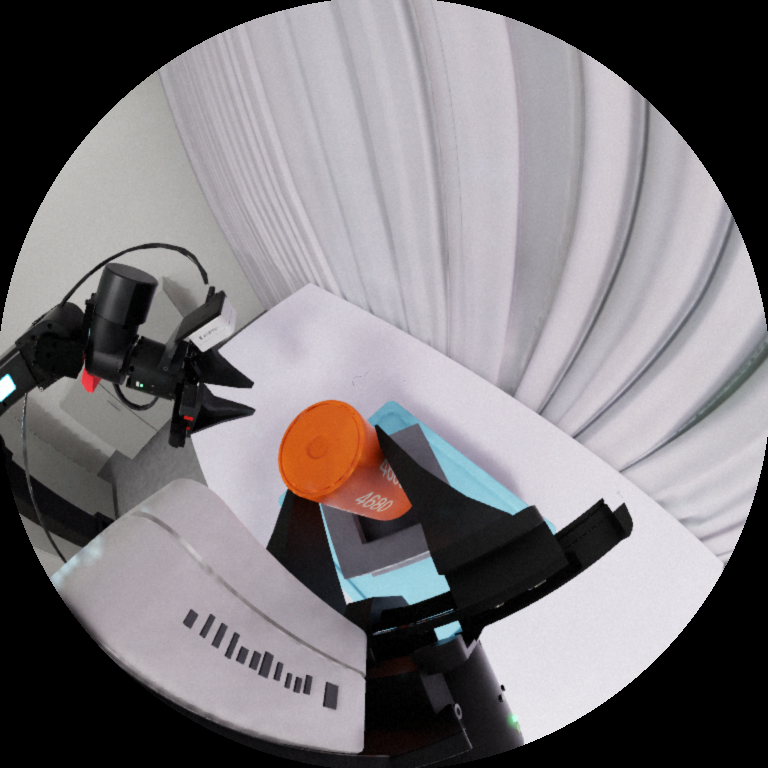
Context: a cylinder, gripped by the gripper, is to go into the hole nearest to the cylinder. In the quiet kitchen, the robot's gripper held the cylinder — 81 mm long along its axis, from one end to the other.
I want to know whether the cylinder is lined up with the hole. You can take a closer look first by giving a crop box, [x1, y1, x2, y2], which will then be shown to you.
[280, 420, 460, 600]
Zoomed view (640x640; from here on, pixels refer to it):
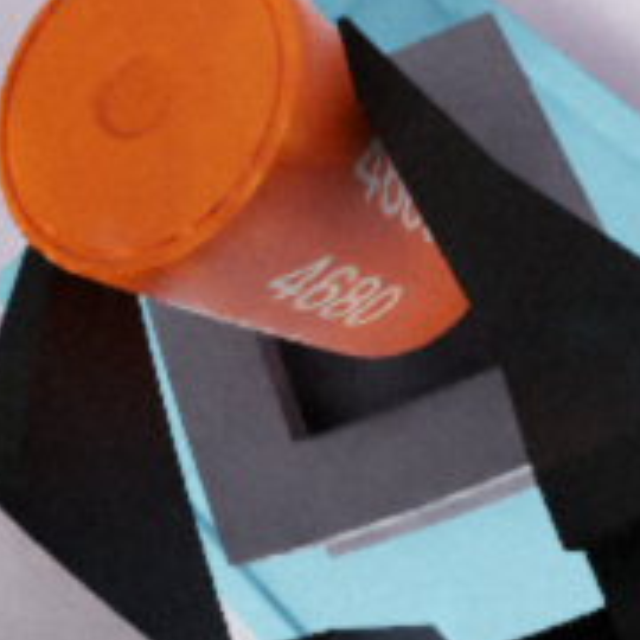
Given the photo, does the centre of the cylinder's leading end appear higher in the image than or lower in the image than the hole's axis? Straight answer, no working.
Higher
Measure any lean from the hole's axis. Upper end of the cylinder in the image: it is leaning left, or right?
left
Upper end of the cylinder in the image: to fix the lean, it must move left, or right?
right
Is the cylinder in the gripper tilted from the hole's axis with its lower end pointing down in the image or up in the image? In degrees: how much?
1 deg up
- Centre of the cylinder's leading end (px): (377, 238)
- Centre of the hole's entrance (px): (370, 280)
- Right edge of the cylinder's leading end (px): (495, 225)
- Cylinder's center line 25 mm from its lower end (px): (322, 207)
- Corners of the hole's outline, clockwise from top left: (215, 213), (440, 122), (543, 346), (292, 444)
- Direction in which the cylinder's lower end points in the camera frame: [0.38, 0.54, 0.76]
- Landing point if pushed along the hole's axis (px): (382, 244)
